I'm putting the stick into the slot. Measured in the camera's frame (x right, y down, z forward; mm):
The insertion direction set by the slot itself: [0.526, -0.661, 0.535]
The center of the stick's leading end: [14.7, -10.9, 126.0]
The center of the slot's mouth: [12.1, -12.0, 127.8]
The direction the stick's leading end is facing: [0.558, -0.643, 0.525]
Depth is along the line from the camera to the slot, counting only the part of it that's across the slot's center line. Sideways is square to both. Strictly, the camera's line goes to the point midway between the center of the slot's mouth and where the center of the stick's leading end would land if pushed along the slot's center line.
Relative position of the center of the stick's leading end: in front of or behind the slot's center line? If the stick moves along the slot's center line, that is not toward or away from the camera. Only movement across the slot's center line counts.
in front

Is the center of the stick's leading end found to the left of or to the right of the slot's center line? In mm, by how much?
right, 3 mm

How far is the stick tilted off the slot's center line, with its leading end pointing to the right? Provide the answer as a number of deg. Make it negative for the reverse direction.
+2
